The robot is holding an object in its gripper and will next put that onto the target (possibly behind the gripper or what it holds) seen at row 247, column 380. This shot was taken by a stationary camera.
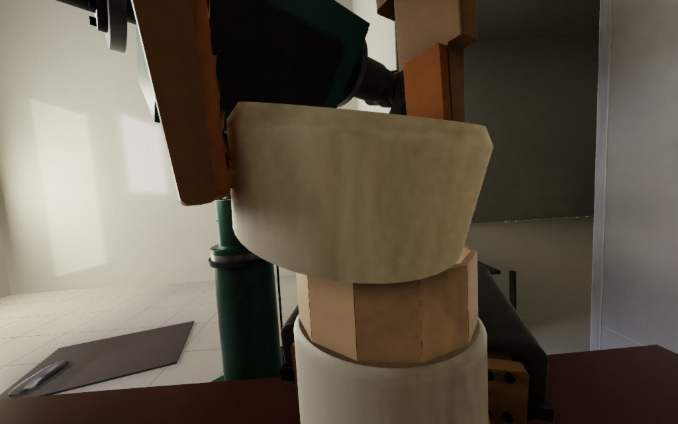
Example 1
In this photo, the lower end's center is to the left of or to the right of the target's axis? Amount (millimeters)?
Left, 8.2 mm

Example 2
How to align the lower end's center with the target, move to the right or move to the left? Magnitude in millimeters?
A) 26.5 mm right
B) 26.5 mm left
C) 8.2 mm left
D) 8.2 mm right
D

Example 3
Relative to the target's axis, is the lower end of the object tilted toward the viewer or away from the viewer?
Away

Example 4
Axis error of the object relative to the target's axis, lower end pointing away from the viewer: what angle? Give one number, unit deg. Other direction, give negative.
15

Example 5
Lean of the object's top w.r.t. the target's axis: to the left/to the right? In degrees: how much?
Right, 10°

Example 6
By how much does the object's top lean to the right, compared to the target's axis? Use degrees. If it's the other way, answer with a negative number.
10

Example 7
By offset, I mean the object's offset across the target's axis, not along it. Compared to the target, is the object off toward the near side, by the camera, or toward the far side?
Toward the near side, 10.1 mm.

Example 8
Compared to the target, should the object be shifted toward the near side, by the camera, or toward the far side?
Toward the far side, 10.1 mm.

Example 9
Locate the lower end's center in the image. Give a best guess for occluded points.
[347, 218]

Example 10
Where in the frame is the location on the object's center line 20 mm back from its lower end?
[357, 132]

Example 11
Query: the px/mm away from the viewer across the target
0.8

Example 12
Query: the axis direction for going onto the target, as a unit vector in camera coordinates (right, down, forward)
[0.06, 1.00, 0.08]

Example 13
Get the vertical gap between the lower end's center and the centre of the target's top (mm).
9.9 mm

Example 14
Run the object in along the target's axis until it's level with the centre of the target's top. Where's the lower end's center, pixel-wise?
[349, 258]

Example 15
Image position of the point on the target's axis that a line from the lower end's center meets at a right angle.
[379, 213]

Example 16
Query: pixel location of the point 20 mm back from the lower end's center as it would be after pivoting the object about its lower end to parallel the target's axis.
[343, 134]

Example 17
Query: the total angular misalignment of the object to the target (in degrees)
18°
